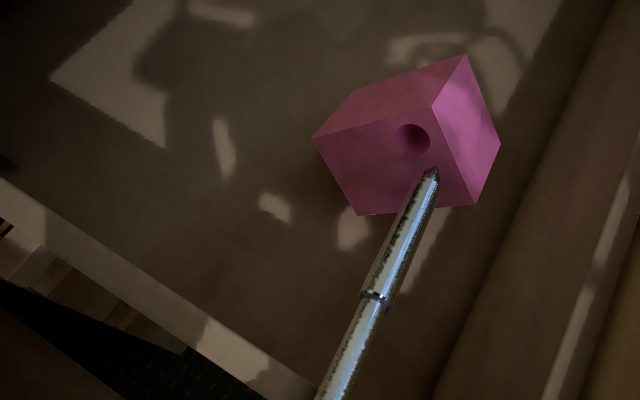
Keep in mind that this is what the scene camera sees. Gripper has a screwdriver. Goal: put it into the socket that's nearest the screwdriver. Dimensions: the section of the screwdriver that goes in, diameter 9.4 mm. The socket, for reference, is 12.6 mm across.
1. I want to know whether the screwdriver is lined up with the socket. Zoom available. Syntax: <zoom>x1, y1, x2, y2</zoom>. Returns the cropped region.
<zoom>360, 60, 520, 220</zoom>
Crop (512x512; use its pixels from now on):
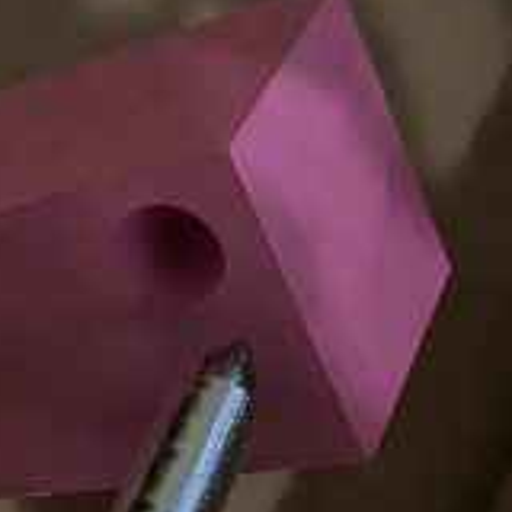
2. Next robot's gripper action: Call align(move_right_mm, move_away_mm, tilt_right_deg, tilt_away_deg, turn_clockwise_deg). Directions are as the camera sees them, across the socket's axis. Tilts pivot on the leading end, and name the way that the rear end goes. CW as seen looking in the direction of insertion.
align(-11.6, -1.8, -3, -2, 0)
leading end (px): (245, 340)
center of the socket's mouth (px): (168, 255)
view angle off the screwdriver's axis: 42°
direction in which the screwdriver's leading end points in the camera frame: [0.44, -0.66, 0.60]
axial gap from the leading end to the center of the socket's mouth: 4 mm
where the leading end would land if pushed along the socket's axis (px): (256, 319)
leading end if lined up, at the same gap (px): (155, 275)
